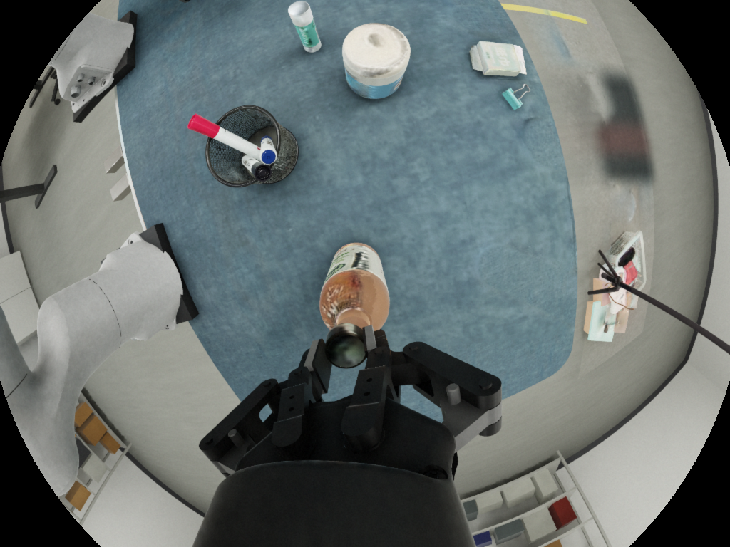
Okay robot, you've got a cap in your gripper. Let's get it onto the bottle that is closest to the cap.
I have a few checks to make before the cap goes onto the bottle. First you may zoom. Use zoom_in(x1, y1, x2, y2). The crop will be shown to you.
zoom_in(290, 280, 390, 380)
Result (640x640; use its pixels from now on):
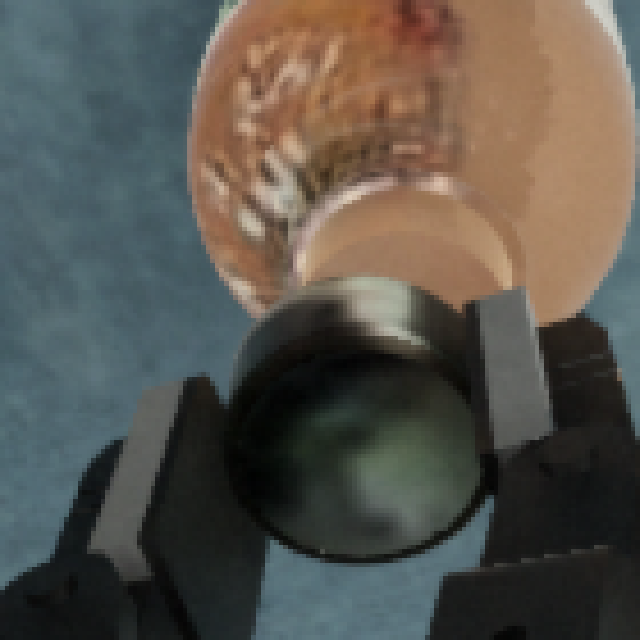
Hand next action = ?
Tilt the cap's back end 3.2° to the left and 3.2° further from the camera, pivoting on its leading end. Move the cap 4 mm to the right and 2 mm nearer to the camera. Then push it straight on.
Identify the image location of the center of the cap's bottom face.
[362, 391]
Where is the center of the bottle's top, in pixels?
[402, 330]
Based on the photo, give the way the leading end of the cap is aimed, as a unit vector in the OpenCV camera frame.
[-0.07, -0.26, 0.96]
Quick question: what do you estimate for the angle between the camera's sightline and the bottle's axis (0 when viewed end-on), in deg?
31.1
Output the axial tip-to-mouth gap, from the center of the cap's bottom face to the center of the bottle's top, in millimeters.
12
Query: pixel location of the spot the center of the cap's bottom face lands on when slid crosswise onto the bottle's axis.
[399, 382]
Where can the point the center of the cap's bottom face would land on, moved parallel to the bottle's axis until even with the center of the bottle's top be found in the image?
[367, 339]
